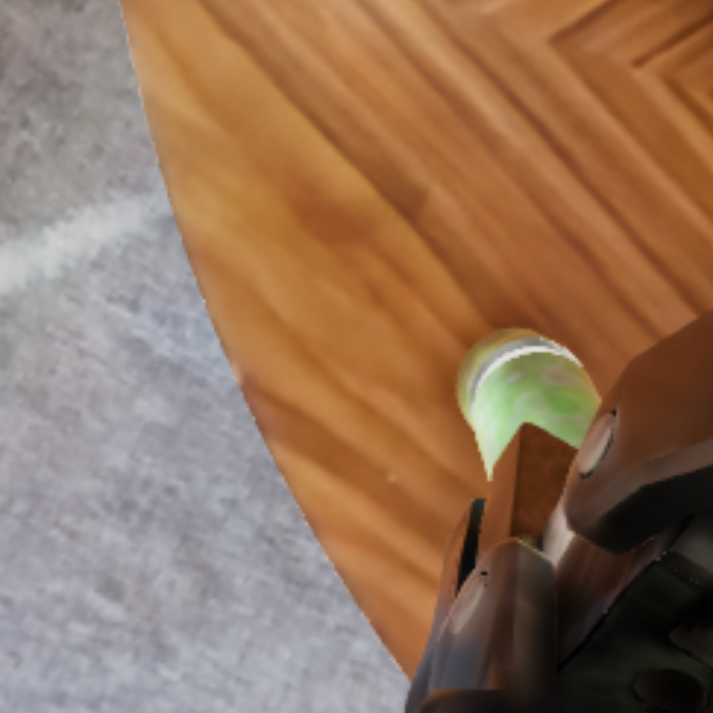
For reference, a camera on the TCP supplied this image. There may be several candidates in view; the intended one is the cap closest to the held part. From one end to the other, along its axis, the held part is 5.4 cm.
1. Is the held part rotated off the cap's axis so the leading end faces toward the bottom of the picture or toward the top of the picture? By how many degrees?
Up, 18°
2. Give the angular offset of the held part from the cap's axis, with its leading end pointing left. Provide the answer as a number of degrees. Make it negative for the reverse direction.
0
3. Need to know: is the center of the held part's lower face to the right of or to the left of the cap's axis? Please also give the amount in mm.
Left, 0.3 mm
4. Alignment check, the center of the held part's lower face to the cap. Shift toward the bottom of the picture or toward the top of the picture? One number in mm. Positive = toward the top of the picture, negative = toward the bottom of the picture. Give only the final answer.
-0.7
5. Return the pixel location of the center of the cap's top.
(525, 394)
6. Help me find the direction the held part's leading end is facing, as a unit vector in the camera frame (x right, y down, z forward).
[-0.24, -0.31, 0.92]
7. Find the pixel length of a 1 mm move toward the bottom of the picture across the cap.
6.7
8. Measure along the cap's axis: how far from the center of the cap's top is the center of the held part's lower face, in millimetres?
3.6 mm
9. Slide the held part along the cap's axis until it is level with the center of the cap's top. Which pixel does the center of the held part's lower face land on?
(523, 389)
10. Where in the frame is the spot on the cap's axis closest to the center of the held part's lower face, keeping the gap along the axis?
(530, 398)
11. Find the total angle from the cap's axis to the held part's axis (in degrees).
18°
